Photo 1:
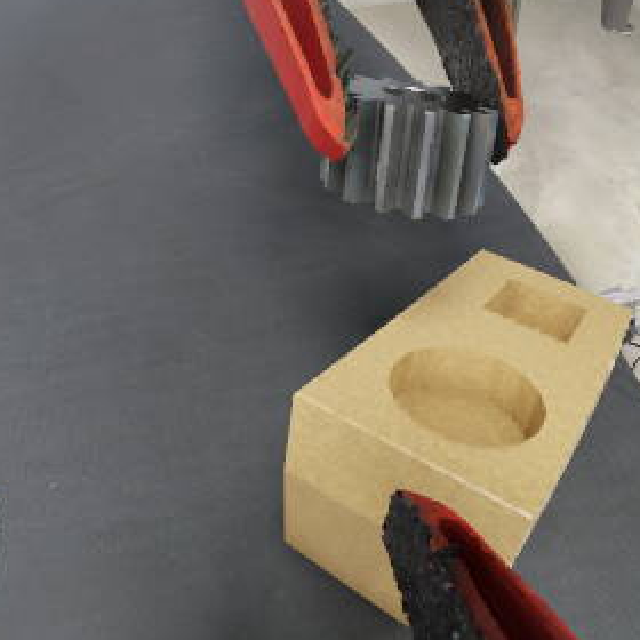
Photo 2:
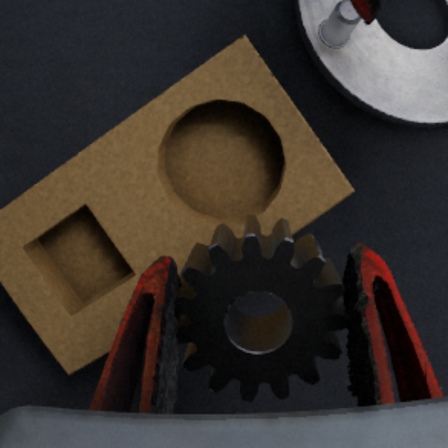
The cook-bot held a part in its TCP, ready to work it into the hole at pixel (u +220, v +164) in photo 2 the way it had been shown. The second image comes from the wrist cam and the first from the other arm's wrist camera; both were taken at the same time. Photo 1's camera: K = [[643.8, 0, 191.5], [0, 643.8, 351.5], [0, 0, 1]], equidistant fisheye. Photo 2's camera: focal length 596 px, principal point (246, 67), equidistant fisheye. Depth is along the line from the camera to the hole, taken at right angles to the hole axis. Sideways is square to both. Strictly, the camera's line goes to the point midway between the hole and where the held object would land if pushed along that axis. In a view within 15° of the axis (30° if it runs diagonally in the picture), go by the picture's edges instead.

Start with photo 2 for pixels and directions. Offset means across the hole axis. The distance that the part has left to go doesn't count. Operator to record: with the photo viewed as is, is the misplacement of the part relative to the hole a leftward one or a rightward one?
Rightward
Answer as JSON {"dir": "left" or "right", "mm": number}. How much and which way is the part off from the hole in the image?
{"dir": "right", "mm": 13.1}
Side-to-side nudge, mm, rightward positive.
-13.1 mm
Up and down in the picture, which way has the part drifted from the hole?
Down
